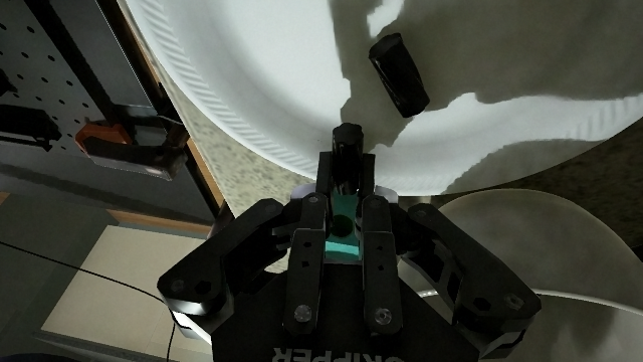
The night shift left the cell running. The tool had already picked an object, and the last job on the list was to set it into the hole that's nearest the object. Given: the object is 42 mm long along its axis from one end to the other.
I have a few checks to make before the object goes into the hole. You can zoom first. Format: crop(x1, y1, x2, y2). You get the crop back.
crop(250, 90, 420, 260)
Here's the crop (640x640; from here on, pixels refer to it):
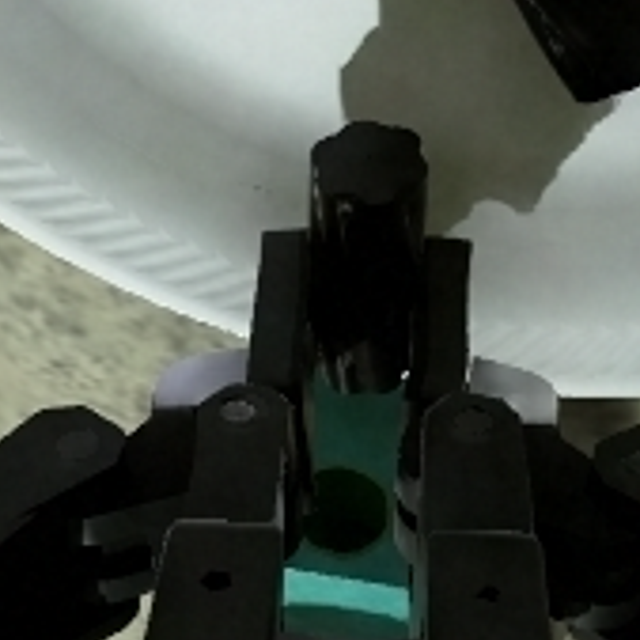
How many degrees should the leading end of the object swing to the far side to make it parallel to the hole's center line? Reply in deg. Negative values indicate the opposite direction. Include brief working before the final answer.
Leading end at [363, 361]
30 mm back along its center line: [362, 220]
If it were straight, that would be at [360, 230]
The difference has a component of 10.5 px to the far side
At about 5.47 px/mm, that's 10.5 / 5.47 = 1.9 mm
Its tail end leans asin(1.9 / 30) = 4° that way, so its leading end points to the near side
Answer: 4
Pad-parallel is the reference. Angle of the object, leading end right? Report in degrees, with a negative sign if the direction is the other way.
2
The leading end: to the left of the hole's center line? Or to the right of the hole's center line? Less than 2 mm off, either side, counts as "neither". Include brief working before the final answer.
Leading end at [363, 361], hole at [340, 508]
Gap along the axis ≈ 37.9 mm
Pushed straight in, it lands at [365, 489]
Its miss has a component of 26.0 px right
Scale that way ≈ 5.73 px/mm
Offset = 26.0 / 5.73 = 4.5 mm
Answer: Right
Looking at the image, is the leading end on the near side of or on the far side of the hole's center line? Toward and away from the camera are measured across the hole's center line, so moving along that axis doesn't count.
Far side
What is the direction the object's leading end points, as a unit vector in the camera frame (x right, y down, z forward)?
[0.06, 0.65, 0.75]
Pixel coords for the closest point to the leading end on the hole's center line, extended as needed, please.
[334, 382]
